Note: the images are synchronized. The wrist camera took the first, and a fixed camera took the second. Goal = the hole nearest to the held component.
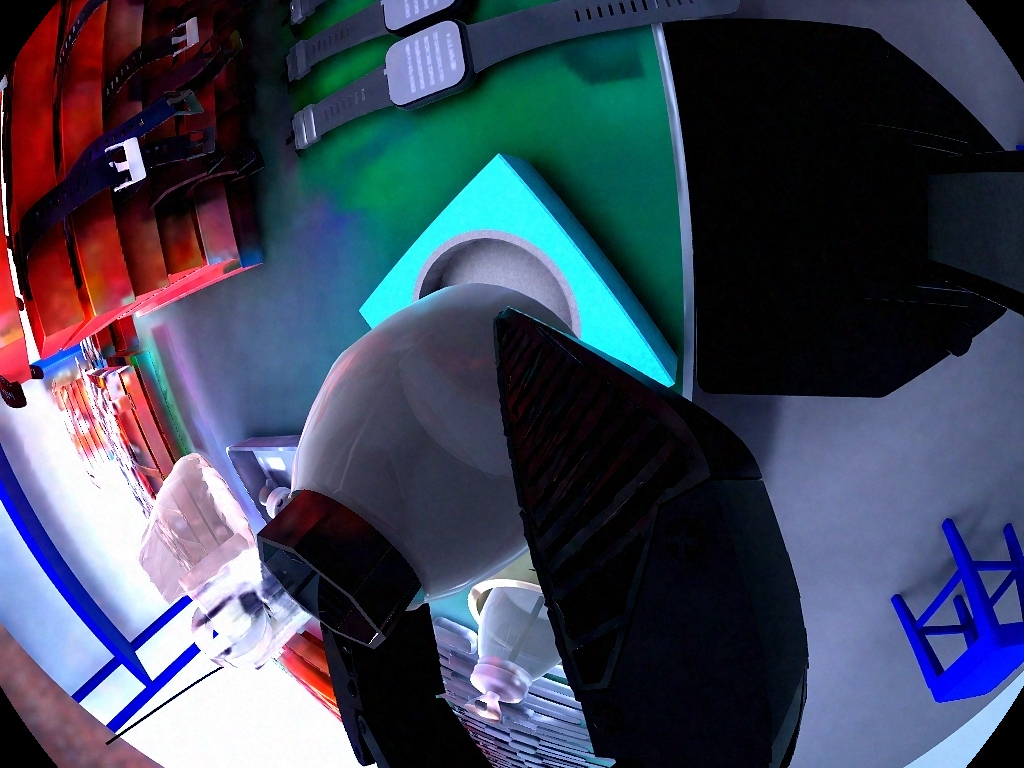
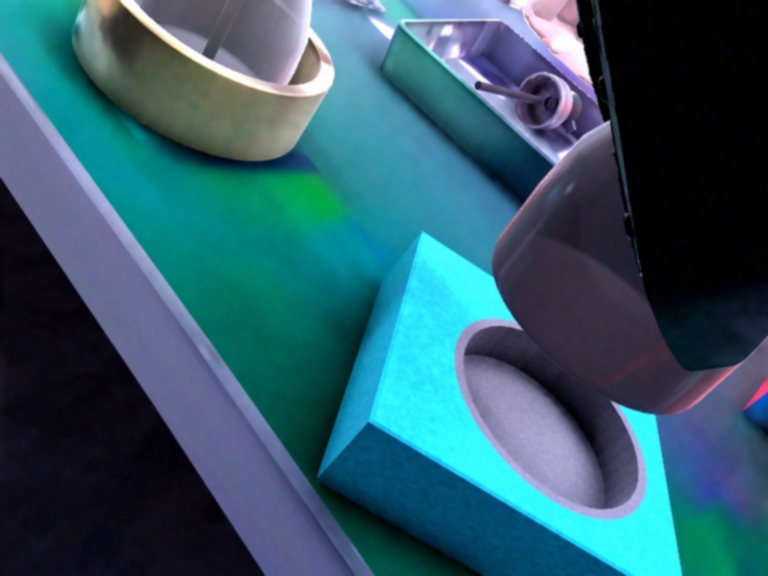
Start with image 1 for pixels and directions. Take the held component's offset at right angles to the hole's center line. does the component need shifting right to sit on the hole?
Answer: no

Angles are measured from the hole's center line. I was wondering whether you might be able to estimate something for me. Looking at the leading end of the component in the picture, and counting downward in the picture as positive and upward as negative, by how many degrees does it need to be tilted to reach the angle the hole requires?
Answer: +3°

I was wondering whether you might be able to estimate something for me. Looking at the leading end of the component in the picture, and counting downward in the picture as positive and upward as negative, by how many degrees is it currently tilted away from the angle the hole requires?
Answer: -3°

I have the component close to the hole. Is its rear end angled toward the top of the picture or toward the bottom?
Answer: Bottom

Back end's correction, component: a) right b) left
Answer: b

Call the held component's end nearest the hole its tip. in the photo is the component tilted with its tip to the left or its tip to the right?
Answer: left

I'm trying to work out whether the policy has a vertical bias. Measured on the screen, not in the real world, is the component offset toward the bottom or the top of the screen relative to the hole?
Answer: Bottom

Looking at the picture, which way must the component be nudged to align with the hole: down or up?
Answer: Up
